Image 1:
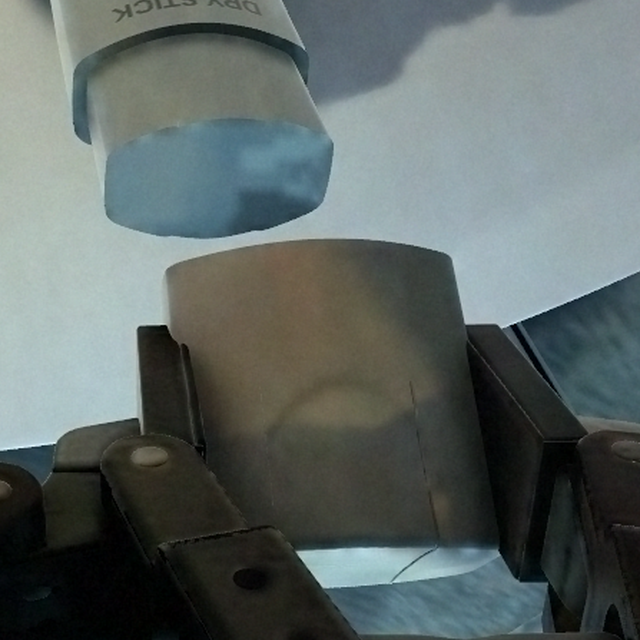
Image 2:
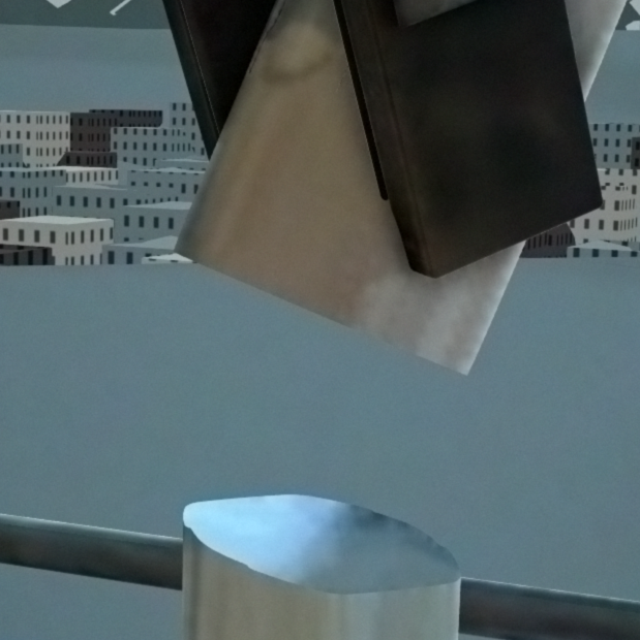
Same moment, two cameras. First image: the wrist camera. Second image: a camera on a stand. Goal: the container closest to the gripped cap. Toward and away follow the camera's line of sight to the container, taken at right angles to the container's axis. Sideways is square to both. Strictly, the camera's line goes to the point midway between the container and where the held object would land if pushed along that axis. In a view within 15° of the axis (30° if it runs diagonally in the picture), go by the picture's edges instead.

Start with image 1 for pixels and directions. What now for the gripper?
Tilt the gripped cap's tail end 12° right and 19° to the near side, pivoting on its leading end. Move the gripped cap 7.2 mm left and 6.2 mm to the near side. Then slide it straight on.
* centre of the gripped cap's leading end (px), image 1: (301, 282)
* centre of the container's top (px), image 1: (218, 181)
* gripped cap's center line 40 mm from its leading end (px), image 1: (331, 532)
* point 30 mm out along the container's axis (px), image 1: (257, 299)
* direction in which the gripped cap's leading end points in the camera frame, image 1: [-0.03, -0.91, 0.41]
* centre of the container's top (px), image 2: (313, 535)
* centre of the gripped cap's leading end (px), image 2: (310, 311)
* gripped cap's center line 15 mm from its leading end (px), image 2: (362, 189)
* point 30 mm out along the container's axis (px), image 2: (321, 264)
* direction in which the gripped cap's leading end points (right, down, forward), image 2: [-0.39, 0.92, 0.07]
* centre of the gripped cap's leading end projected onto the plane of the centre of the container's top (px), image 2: (305, 515)
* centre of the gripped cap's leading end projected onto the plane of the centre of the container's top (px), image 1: (267, 193)
